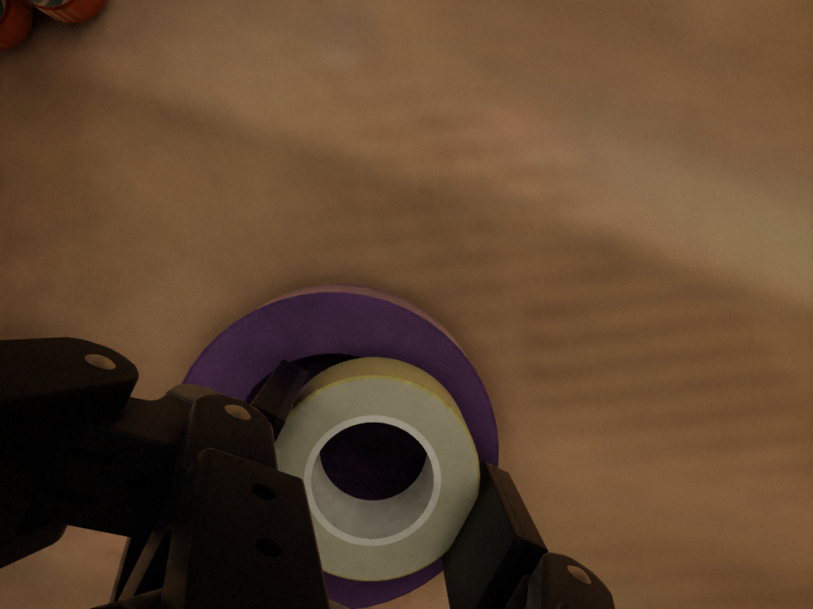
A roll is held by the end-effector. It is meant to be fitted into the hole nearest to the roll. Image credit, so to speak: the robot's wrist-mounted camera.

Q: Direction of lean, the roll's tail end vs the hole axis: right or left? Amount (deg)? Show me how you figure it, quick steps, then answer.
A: Leading end at (373, 449)
10 mm back along its center line: (373, 466)
If it were straight, that would be at (372, 465)
The difference has a component of 0.5 px right
At about 4.53 px/mm, that's 0.5 / 4.53 = 0.1 mm
Its tail end leans asin(0.1 / 10) = 1° that way, so its leading end points left
Answer: Right, 1°
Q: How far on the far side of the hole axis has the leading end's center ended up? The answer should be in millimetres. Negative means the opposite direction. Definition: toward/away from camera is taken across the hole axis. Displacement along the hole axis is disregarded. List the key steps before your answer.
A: Leading end at (373, 449), hole at (333, 457)
Gap along the axis ≈ 1.6 mm
Pushed straight in, it lands at (373, 446)
Its miss has a component of 15.5 px to the near side
Scale that way ≈ 4.01 px/mm
Offset = 15.5 / 4.01 = 3.9 mm
Answer: -3.9
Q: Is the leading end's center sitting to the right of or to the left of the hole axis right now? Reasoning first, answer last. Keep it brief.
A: Leading end at (373, 449), hole at (333, 457)
Gap along the axis ≈ 1.6 mm
Pushed straight in, it lands at (373, 446)
Its miss has a component of 37.9 px right
Scale that way ≈ 4.18 px/mm
Offset = 37.9 / 4.18 = 9.1 mm
Answer: Right
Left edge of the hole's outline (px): (227, 444)
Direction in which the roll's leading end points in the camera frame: [-0.05, -0.13, 0.99]
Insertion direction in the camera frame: [-0.04, -0.12, 0.99]
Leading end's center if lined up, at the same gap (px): (333, 460)
